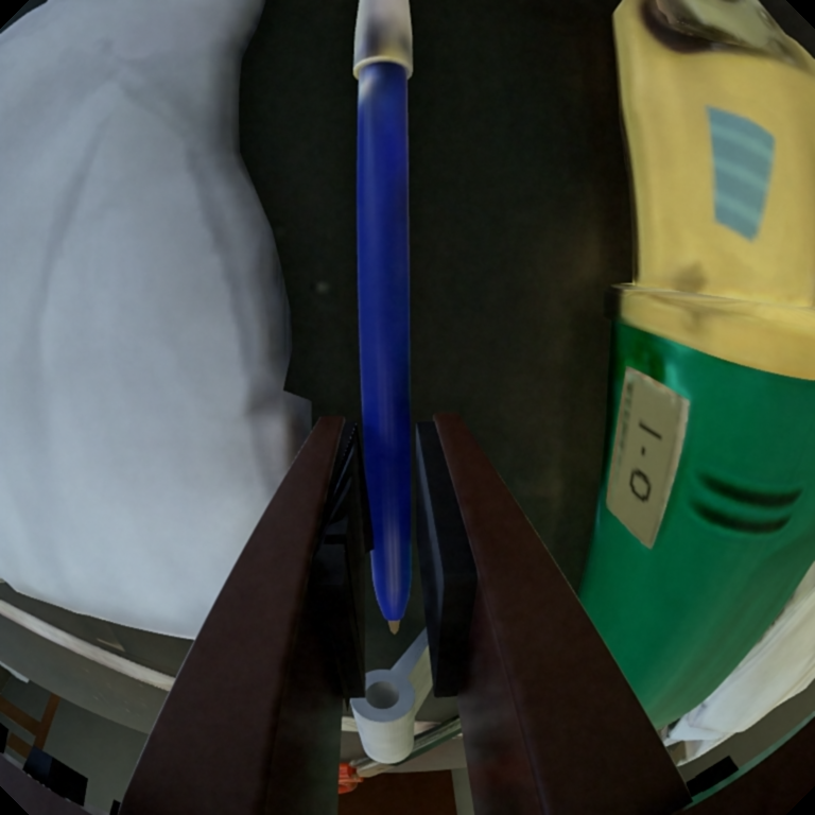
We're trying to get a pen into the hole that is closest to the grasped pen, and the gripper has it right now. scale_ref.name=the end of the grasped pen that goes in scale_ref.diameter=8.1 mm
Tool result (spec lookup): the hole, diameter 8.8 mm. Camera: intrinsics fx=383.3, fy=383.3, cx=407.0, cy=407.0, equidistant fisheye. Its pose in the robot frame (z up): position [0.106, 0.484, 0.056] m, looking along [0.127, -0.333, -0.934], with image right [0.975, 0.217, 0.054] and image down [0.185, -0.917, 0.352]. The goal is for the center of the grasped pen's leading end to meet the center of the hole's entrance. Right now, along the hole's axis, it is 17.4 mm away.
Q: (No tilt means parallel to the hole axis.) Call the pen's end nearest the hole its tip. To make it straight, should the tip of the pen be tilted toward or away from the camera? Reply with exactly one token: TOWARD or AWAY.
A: AWAY
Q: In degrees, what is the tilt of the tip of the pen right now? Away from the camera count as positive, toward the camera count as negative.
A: -3°
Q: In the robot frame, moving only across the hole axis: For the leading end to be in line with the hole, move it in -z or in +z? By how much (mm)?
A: +z, 8.6 mm
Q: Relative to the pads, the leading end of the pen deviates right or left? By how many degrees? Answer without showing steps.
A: 0 degrees
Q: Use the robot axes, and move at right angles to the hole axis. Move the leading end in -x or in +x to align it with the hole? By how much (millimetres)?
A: -x, 3.8 mm
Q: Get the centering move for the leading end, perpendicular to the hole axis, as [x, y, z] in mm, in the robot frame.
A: [-3.8, -0.8, 8.6]
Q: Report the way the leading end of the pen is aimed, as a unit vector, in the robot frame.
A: [0.22, -0.97, 0.06]
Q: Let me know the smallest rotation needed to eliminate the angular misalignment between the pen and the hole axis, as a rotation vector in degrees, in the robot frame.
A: [3, 1, 0]
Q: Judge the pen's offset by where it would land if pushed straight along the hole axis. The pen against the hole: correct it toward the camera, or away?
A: toward the camera
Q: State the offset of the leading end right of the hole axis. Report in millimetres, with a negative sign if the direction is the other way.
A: 4.2
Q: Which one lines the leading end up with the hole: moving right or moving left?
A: Left
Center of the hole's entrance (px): (382, 695)
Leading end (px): (394, 634)
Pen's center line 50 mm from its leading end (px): (387, 449)
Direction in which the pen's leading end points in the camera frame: [0.01, 0.96, 0.30]
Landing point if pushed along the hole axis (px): (396, 668)
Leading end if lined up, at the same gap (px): (378, 663)
